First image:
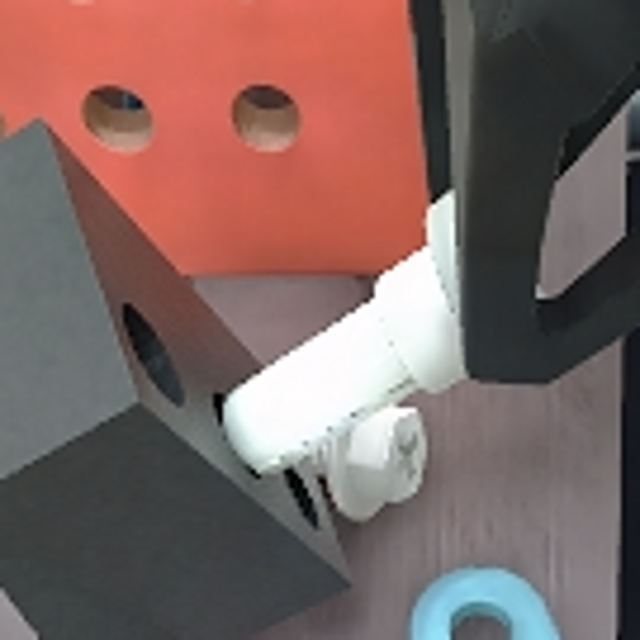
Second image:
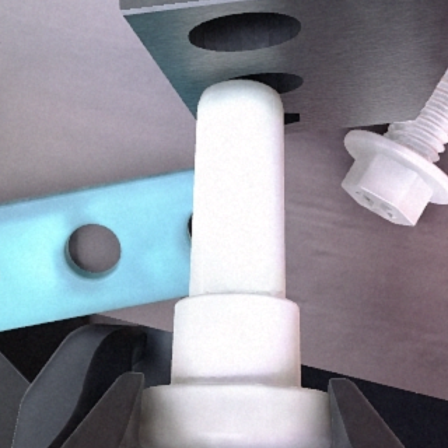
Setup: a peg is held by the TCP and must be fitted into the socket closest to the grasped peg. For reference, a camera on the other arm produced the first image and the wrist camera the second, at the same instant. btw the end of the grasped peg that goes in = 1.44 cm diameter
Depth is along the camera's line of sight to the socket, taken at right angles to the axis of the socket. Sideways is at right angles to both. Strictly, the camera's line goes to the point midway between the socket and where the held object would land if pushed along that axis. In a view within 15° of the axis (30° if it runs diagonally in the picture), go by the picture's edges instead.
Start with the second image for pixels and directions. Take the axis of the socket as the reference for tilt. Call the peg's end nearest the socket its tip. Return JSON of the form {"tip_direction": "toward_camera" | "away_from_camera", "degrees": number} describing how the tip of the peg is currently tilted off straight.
{"tip_direction": "away_from_camera", "degrees": 13}
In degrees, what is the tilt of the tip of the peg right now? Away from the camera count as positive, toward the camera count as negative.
+13°
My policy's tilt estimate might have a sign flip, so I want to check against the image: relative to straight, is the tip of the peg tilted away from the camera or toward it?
The tip is tilted away from the camera.
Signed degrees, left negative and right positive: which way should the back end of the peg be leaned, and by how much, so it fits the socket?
+5°
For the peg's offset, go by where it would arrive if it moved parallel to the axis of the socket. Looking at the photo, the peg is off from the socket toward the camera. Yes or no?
Yes
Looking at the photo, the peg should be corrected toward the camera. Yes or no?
No
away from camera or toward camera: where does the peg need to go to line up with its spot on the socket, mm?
away from camera, 3 mm
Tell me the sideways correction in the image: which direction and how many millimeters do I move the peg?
Right, 3 mm
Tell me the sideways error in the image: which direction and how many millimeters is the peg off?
Left, 3 mm
